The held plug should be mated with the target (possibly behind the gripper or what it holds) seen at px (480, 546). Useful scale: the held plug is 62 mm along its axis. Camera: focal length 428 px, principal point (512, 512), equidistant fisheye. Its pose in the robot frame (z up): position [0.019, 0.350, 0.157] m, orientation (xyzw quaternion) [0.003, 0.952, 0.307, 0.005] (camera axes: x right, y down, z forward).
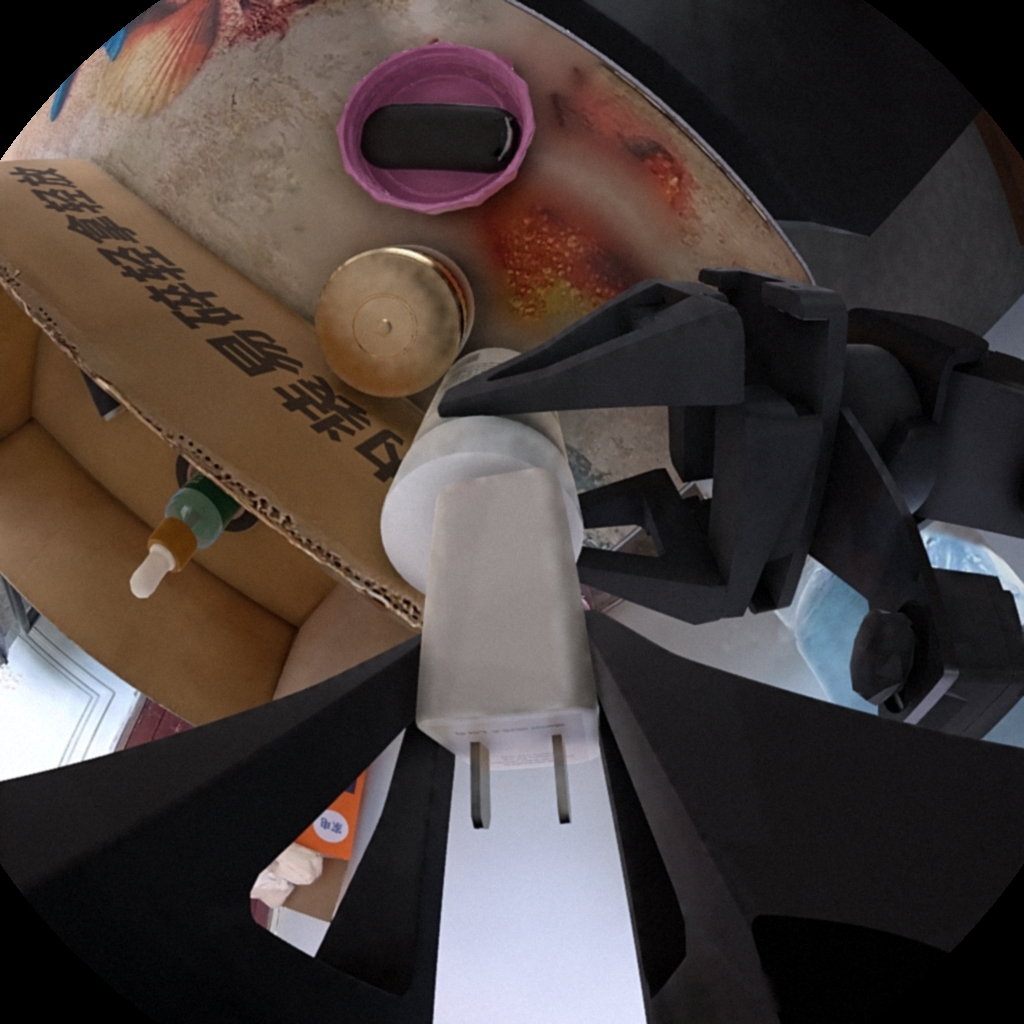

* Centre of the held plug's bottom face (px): (511, 536)
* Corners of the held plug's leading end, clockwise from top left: (430, 483), (557, 461), (574, 577), (478, 591)
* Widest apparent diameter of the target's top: 202 px
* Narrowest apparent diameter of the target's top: 155 px
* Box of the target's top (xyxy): [380, 456, 581, 612]
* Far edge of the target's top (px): (478, 613)
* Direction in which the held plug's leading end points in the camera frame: [-0.04, -0.71, 0.71]
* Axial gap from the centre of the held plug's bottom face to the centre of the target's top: 4 mm
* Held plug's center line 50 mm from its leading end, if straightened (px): (509, 745)
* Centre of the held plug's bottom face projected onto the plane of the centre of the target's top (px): (511, 526)
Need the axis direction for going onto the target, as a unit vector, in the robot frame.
[0.00, 0.00, -1.00]
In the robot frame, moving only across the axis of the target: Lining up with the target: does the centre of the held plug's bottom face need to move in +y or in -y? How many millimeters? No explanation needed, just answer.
+y, 6 mm
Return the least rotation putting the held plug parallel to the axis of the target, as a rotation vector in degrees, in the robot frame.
[9, 3, 0]
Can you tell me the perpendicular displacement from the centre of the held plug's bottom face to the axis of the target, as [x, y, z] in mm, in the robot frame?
[7.8, 6.1, 0.0]
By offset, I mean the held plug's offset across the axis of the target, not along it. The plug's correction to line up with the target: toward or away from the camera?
Away
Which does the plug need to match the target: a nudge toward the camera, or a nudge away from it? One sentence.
It needs a nudge away from the camera.
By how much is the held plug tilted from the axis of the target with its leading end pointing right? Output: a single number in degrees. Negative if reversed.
-3
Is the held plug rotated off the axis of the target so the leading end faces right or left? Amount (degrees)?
Left, 3°
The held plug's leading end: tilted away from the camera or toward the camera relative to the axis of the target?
Toward
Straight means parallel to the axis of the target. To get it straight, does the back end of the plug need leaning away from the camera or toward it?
Toward the camera
